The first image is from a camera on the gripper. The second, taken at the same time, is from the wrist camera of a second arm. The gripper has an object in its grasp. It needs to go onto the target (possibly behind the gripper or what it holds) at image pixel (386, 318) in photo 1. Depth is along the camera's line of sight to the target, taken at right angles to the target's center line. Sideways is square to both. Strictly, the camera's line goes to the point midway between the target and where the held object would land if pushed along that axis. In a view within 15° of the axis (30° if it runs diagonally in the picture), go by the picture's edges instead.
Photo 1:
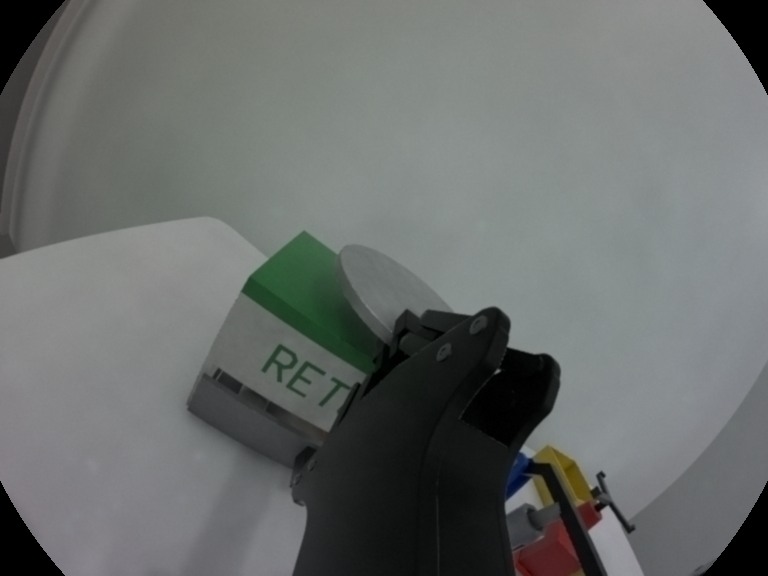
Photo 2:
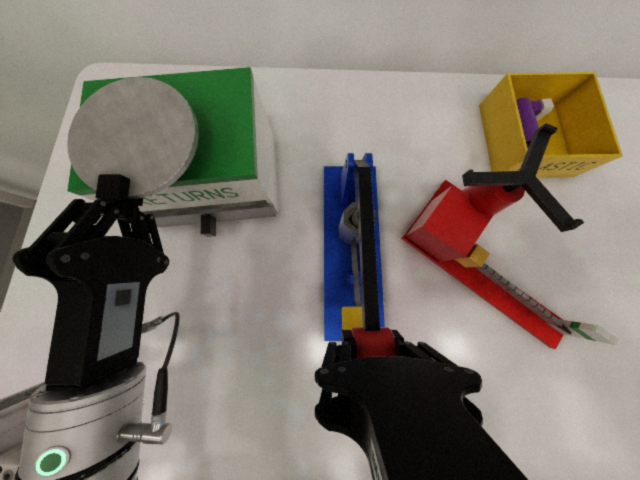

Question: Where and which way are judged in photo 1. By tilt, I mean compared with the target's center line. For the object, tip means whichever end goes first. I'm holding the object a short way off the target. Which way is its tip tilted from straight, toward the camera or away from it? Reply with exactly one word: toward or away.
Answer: away
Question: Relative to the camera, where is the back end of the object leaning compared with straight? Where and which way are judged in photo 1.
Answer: Toward the camera
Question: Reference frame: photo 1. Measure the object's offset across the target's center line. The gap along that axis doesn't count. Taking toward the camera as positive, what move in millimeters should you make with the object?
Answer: -32.6 mm
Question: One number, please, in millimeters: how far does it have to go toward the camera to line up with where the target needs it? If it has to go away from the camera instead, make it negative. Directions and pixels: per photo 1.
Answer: -32.6 mm
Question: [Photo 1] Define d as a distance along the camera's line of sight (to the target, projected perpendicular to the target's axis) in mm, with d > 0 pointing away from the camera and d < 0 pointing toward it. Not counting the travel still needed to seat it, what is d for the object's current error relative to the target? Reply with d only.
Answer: -32.6
